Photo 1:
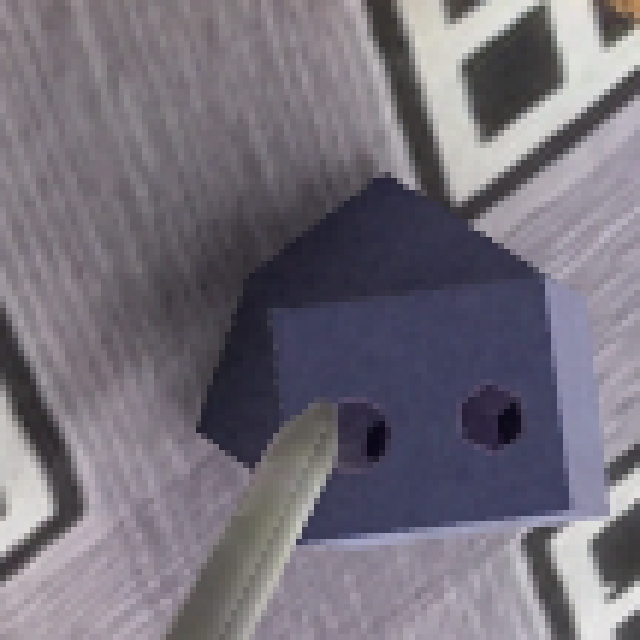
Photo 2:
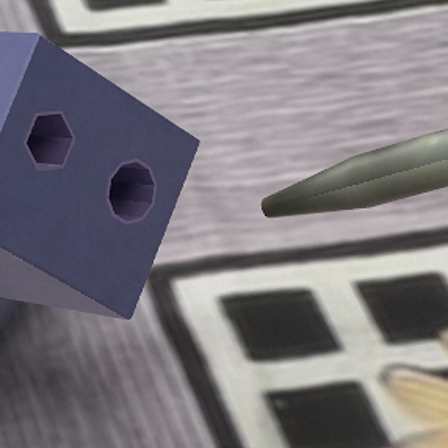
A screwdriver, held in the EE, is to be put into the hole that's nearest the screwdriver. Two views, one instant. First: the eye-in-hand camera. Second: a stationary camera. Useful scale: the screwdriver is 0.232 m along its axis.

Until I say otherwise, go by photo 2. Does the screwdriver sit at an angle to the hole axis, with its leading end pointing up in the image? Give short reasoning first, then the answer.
Leading end at (267, 207)
10 mm back along its center line: (334, 189)
If it were straight, that would be at (329, 214)
The difference has a component of 25.5 px up in the image
At about 8.84 px/mm, that's 25.5 / 8.84 = 2.9 mm
Its rear end leans asin(2.9 / 10) = 17° that way, so its leading end points down in the image
Answer: No
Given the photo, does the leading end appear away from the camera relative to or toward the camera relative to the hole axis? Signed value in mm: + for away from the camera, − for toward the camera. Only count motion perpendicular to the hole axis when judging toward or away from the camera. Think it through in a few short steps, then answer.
Leading end at (267, 207), hole at (131, 191)
Gap along the axis ≈ 27.1 mm
Pushed straight in, it lands at (116, 191)
Its miss has a component of 14.8 px toward the camera
Scale that way ≈ 6.0 px/mm
Offset = 14.8 / 6.0 = 2.5 mm
Answer: -2.5
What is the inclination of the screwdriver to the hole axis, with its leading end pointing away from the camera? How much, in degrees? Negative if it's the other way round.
-4
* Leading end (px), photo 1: (323, 412)
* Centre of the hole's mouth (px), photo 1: (354, 435)
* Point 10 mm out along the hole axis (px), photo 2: (184, 197)
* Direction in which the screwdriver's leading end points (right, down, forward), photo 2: [-0.71, 0.21, 0.67]
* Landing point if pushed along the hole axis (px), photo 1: (374, 423)
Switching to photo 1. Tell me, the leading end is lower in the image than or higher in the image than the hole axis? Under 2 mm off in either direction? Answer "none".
none
